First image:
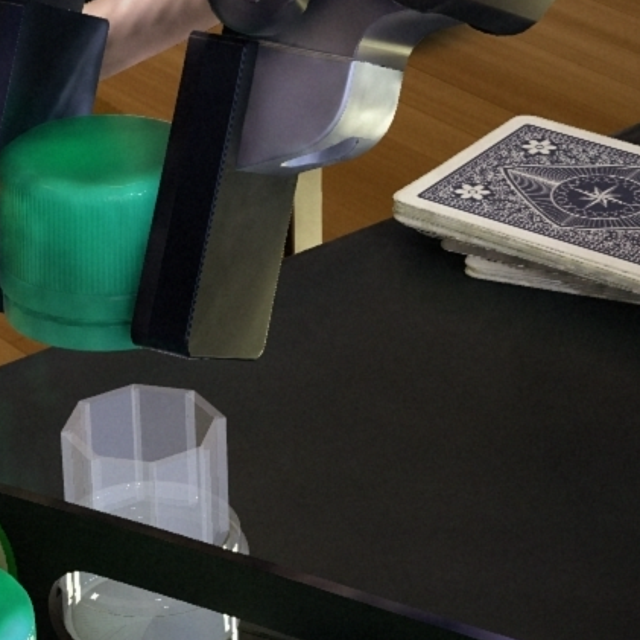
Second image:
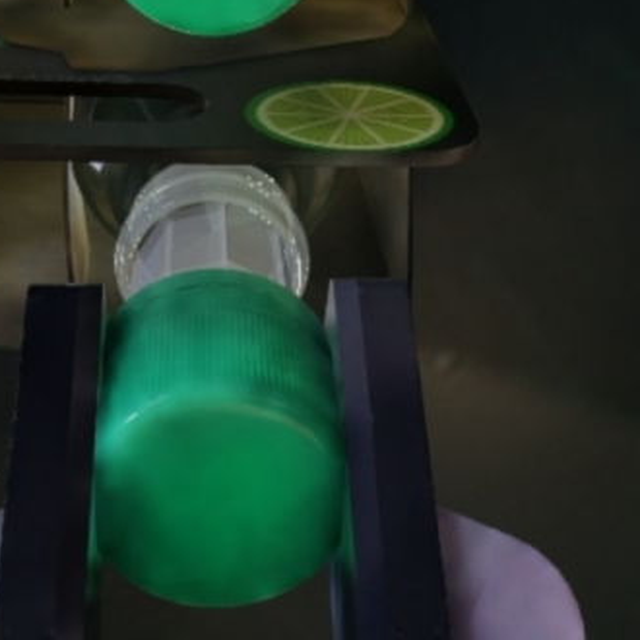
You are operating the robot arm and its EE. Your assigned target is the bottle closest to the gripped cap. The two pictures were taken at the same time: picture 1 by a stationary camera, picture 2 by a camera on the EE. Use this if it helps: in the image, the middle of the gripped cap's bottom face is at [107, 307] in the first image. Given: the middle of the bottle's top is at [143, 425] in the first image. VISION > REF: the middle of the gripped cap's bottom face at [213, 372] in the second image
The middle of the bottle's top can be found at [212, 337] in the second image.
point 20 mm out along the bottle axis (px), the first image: [137, 286]
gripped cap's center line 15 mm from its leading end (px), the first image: [103, 193]
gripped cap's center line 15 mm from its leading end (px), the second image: [218, 465]
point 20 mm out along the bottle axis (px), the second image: [214, 431]
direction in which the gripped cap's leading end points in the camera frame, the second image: [-0.04, -0.39, 0.92]
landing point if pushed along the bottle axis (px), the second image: [211, 279]
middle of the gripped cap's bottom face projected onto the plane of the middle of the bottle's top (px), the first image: [114, 454]
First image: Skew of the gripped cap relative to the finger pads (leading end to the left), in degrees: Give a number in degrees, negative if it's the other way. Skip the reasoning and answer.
-1
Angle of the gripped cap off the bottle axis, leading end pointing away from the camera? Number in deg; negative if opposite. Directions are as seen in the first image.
-4
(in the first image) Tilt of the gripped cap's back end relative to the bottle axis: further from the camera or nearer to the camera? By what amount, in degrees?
further, 4 degrees
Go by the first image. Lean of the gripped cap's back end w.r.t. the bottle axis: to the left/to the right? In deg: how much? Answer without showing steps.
right, 1 degree
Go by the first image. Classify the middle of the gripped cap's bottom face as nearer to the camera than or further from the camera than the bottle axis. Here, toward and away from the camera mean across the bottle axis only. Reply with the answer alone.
nearer
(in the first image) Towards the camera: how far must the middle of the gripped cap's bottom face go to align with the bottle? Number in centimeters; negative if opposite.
-0.66
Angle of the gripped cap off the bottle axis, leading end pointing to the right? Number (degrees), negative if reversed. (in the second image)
-1
